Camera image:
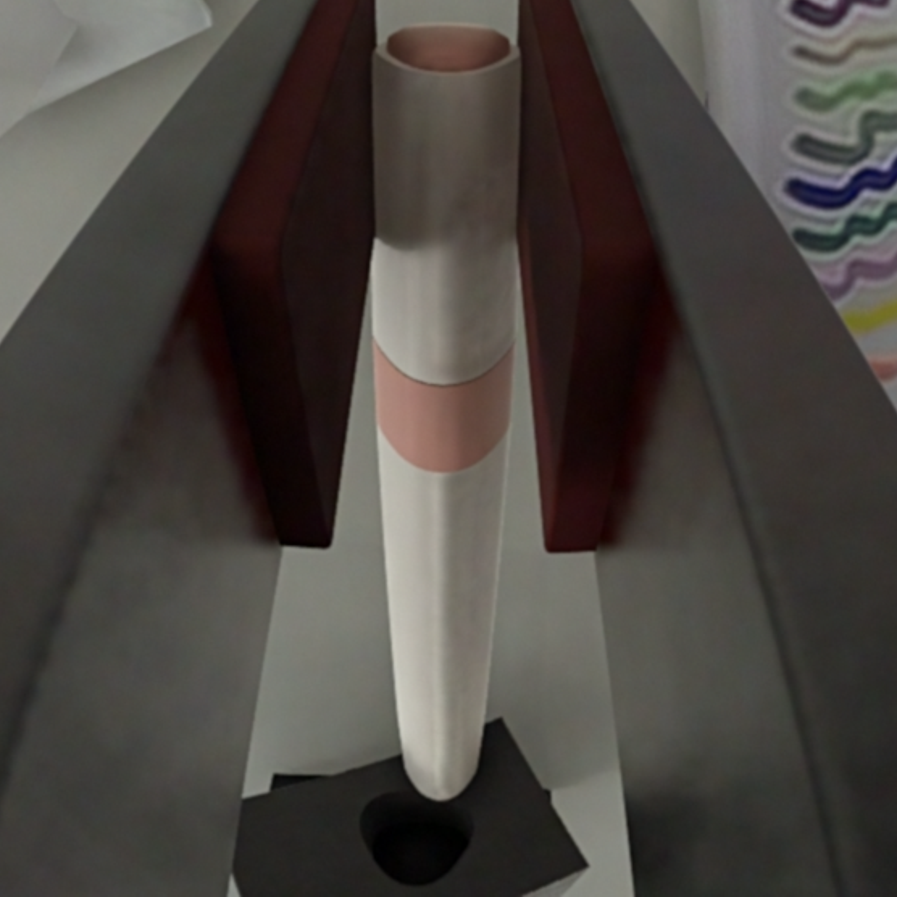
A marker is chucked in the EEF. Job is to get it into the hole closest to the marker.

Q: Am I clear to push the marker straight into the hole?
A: No. Swing the marker's tail end 9° toward the bottom of the picture, pivoting on its leading end. Shift the marker 3.9 mm left and 12.3 mm toward the bottom of the picture. Then guide it straight in.
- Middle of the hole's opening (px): [416, 833]
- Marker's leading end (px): [440, 770]
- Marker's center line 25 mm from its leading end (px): [441, 705]
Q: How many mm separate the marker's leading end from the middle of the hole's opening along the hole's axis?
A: Unclear from nearly end-on: roughly 0 to 5 mm. A side view would settle it.
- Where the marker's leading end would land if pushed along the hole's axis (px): [440, 771]
